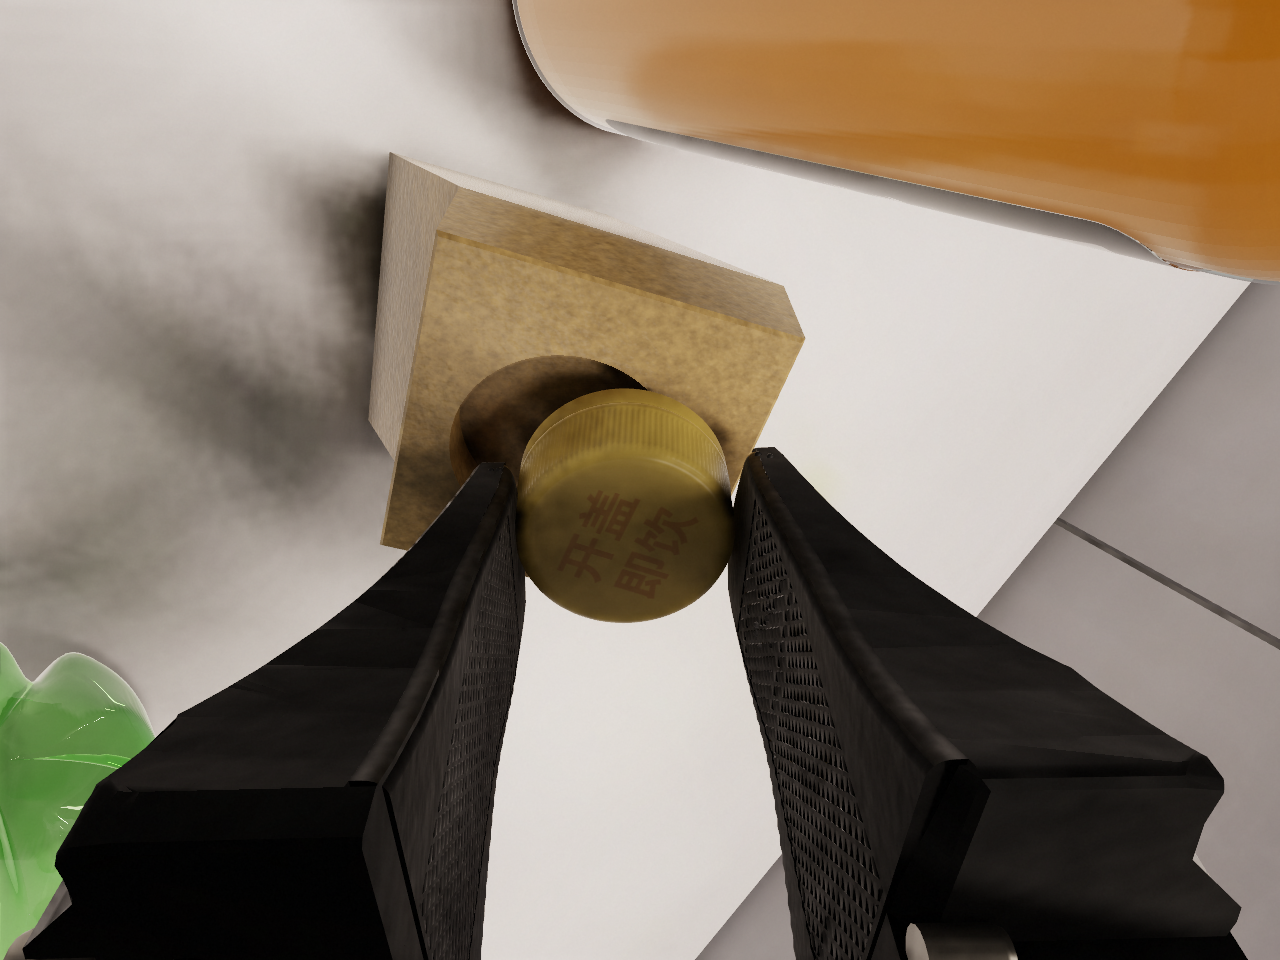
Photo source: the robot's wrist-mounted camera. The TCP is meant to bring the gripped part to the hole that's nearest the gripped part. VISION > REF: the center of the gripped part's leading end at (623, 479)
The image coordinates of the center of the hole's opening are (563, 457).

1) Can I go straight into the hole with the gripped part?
Not yet. Swing the gripped part's back end 2 degrees away from the viewer, pivoting on its leading end. Move the gripped part 9.4 mm to the left. Then slide it straight in.
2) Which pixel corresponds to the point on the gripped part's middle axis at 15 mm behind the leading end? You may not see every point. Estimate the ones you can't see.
(625, 539)
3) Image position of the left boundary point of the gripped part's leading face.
(520, 475)
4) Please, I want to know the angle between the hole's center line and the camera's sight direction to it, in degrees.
34 degrees
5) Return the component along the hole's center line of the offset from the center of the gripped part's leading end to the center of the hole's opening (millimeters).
3.8 mm
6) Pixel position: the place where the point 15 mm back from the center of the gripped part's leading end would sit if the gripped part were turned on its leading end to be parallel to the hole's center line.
(623, 542)
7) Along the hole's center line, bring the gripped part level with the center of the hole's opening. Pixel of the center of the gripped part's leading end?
(623, 465)
